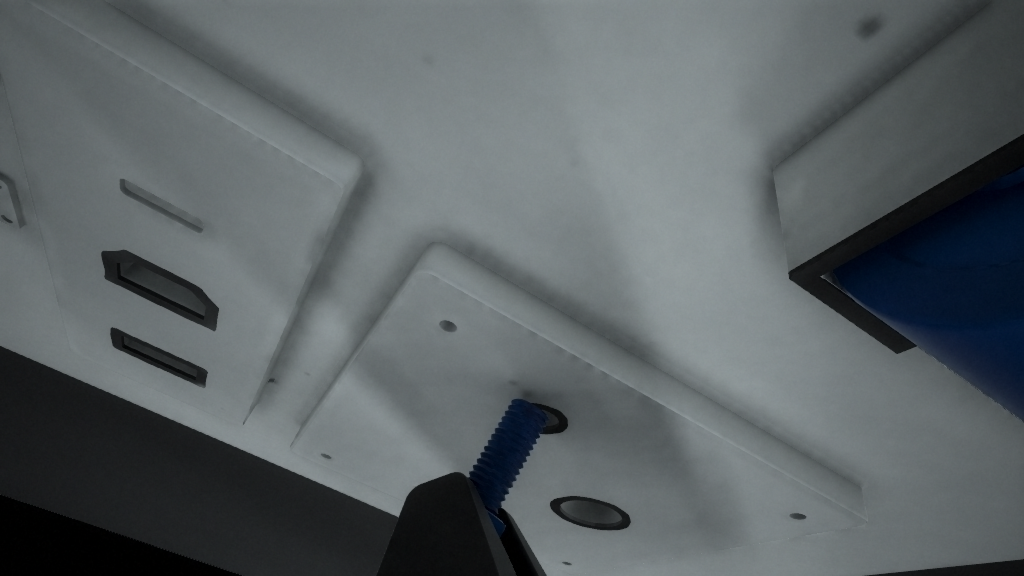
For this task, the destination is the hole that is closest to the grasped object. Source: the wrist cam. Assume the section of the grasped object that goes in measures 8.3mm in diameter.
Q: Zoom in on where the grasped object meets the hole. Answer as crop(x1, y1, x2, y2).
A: crop(390, 320, 620, 550)
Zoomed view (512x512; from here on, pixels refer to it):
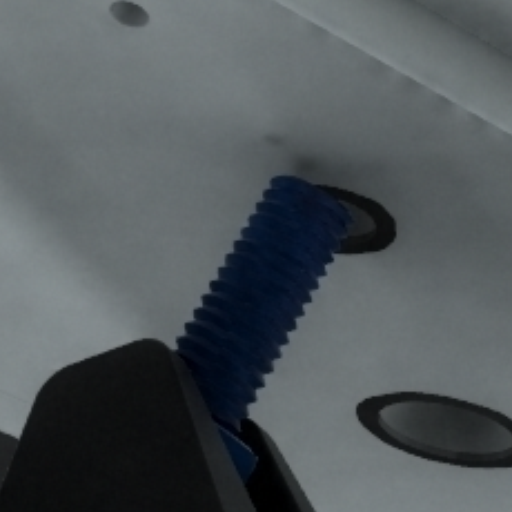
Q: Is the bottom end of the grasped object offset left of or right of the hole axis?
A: left
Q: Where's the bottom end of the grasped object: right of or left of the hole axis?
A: left
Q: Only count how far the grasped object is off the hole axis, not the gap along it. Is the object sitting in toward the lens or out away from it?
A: in
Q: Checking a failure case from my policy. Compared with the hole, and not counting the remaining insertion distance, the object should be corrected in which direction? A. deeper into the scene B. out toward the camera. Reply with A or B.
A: A
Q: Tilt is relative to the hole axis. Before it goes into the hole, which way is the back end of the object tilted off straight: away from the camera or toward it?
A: The back end is tilted 13° away from the camera.
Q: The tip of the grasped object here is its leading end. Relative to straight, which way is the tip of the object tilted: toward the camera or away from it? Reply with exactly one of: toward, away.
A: toward
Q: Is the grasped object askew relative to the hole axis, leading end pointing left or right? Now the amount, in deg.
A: 17° right
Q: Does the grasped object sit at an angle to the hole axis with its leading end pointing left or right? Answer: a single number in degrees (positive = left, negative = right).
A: -17
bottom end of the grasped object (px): (314, 198)
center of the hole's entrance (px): (330, 220)
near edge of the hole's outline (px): (336, 198)
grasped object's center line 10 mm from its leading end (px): (255, 298)
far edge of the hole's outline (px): (325, 241)
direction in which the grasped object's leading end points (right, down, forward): [0.51, -0.75, 0.42]
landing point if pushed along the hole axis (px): (322, 165)
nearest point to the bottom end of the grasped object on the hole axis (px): (323, 253)
